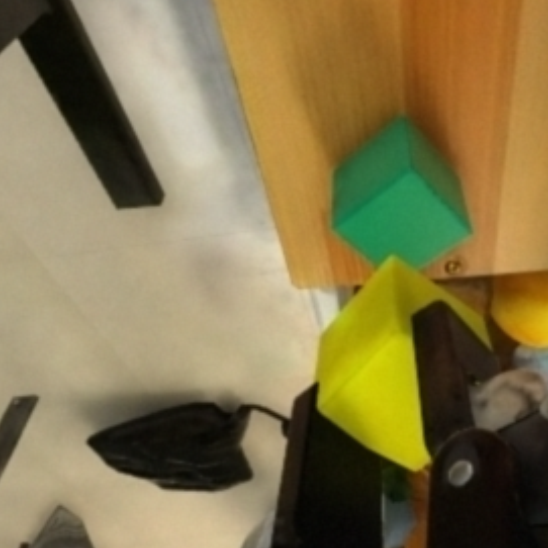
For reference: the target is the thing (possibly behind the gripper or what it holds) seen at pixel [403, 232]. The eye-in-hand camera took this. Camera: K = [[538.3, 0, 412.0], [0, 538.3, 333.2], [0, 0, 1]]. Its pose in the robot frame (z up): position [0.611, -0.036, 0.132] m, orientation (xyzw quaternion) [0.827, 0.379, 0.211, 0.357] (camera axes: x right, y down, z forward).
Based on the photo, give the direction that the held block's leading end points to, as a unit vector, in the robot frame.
[0.18, -0.12, -0.98]
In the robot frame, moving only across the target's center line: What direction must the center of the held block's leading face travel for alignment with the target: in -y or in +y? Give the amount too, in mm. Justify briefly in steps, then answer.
Move right ≈ 2.8 mm, along [0.58, 0.81, 0.00]
Move away from the camera ≈ -3.8 mm, along [0.81, -0.58, 0.00]
y: 2.8 × 0.81 + -3.8 × -0.58 = 4.5 mm
Final answer: +y, 4.5 mm
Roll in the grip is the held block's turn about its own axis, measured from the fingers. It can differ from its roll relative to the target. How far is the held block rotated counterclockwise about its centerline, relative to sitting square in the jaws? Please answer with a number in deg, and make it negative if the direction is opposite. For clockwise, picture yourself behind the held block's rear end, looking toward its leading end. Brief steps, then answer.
Across its leading end, its midline runs from [353, 295] to [445, 354]
Square in the fingers, that would run from [362, 287] to [436, 360]
So it's rolled about 12° counterclockwise
Final answer: +12
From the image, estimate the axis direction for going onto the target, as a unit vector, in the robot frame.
[0.00, 0.00, -1.00]
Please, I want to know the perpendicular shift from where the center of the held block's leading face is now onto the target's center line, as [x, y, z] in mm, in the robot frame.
[-1.4, 4.5, 0.0]
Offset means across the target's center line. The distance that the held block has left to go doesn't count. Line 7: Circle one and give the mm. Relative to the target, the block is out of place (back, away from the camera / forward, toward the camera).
Back, away from the camera, 3.8 mm
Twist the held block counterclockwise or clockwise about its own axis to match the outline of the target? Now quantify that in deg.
clockwise, 11°
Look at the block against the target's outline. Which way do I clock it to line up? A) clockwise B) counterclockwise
A
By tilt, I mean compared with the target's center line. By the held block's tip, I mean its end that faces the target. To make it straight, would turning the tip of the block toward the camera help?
Yes
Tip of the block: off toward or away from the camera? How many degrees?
Away, 13°
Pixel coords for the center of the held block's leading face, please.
[401, 326]
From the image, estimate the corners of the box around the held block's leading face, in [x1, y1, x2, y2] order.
[318, 251, 484, 387]
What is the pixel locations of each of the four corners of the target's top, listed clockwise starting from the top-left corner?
[329, 229], [411, 167], [474, 235], [396, 285]
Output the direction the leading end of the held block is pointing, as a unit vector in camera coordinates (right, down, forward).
[-0.06, -0.59, 0.80]
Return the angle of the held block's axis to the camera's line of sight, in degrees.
35°
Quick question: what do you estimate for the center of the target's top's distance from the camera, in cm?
15.4 cm
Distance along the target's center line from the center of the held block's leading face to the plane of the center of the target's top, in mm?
31.8 mm
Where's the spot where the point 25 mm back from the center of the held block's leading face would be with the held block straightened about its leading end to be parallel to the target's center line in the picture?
[408, 411]
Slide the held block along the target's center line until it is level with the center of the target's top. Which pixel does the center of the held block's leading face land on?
[394, 243]
